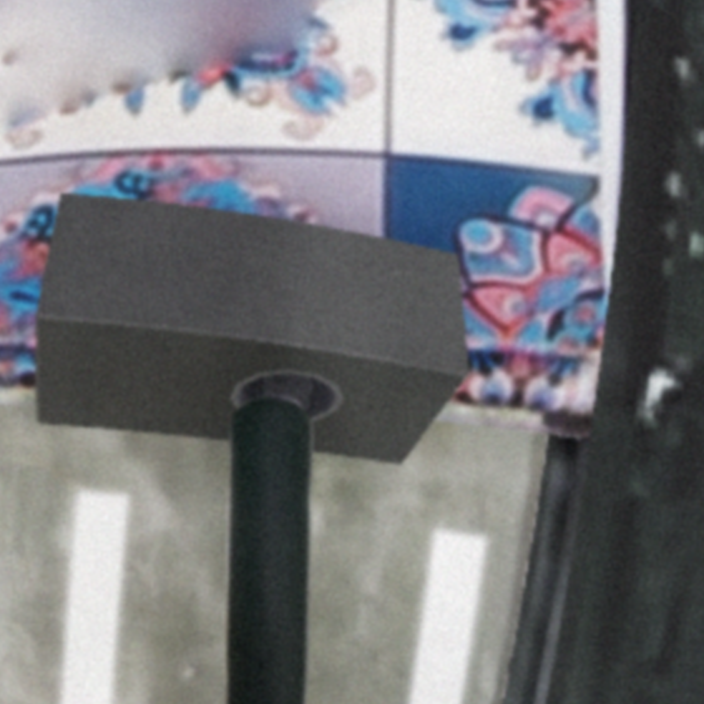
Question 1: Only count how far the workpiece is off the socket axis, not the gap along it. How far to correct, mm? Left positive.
-3 mm

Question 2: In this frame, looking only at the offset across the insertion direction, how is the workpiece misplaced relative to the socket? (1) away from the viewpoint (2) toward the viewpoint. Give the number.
2

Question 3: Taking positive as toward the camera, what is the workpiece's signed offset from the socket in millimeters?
+11 mm

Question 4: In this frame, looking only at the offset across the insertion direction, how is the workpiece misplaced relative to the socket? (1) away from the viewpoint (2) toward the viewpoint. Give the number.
2
